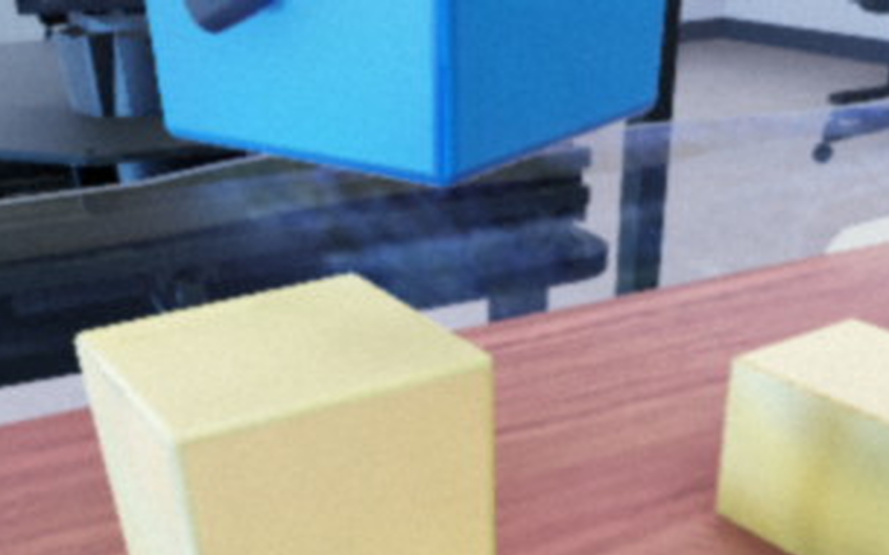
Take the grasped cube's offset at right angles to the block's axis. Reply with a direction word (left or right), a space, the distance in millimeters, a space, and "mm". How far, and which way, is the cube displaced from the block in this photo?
right 13.8 mm
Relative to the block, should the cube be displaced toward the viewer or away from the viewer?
Away from the viewer
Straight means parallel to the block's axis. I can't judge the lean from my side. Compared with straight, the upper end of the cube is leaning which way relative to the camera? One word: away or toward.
toward
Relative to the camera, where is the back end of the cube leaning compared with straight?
Toward the camera
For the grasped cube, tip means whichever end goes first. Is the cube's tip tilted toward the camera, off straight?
No.
